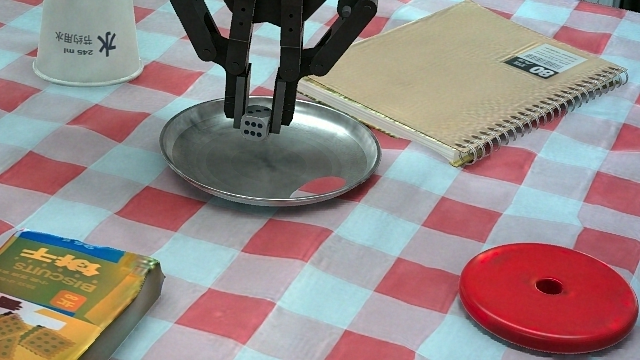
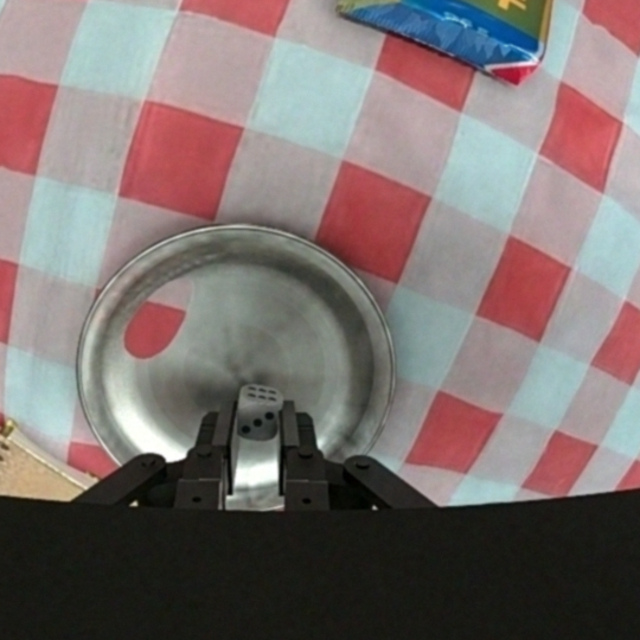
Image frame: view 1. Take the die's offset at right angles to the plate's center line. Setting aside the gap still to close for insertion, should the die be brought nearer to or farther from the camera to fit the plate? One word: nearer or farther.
nearer
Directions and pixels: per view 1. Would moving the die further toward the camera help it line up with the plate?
Yes
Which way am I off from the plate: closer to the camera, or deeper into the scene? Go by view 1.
Deeper into the scene.
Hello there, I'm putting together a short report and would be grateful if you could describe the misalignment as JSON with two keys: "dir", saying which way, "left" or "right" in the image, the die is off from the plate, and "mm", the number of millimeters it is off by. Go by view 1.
{"dir": "left", "mm": 9.5}
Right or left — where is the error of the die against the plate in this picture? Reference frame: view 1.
Left
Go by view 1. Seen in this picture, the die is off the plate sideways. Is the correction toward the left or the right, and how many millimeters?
Toward the right, 9.5 mm
